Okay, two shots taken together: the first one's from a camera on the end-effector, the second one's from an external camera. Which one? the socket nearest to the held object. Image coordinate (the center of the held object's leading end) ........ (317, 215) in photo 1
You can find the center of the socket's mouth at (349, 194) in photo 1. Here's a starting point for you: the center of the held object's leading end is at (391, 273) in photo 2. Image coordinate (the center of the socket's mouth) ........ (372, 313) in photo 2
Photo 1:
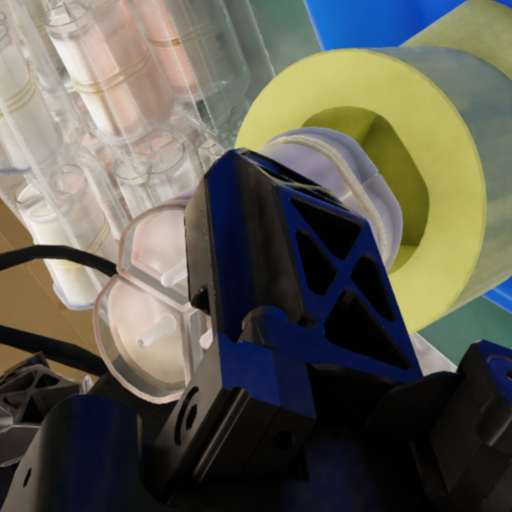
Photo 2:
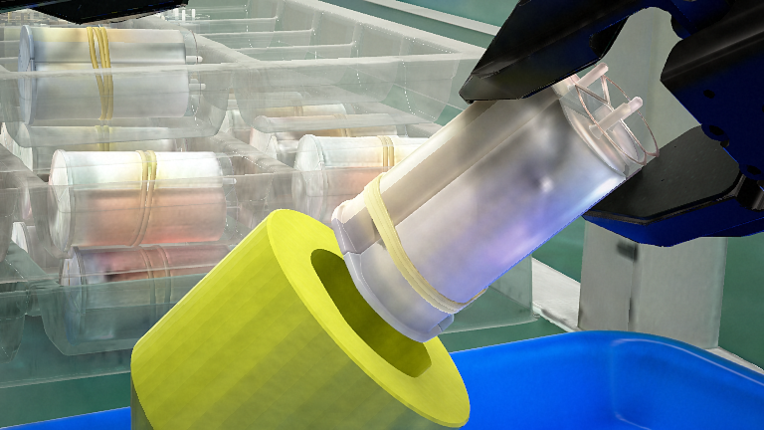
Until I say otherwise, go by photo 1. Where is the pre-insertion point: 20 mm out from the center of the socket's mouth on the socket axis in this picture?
(303, 207)
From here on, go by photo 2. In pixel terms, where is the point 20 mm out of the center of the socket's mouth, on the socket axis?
(435, 255)
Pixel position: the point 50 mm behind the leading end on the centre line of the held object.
(558, 142)
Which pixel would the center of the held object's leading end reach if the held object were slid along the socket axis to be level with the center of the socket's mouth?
(360, 301)
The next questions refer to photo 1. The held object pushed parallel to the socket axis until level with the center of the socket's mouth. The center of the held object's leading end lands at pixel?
(339, 208)
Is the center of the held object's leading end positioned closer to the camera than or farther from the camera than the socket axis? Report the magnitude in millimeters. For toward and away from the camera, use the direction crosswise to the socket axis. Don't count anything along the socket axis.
farther, 3 mm
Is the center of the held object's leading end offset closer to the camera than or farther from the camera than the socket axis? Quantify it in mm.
farther, 3 mm
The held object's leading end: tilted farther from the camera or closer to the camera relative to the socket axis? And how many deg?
farther, 8°
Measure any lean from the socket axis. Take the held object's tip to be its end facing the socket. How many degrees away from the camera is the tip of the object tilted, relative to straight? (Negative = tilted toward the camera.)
8°
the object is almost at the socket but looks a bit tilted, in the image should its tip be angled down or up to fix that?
its tip should be angled down.
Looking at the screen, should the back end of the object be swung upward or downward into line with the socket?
upward
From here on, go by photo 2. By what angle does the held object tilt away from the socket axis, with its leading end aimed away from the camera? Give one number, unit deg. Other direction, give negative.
10
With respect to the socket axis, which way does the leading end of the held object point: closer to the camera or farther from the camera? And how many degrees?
farther, 10°
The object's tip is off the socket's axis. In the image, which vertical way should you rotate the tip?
Down
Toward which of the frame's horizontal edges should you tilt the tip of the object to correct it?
Toward the bottom edge
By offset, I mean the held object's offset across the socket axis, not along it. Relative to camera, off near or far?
Near
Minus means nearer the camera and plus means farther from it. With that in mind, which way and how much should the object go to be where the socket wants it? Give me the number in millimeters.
+1 mm
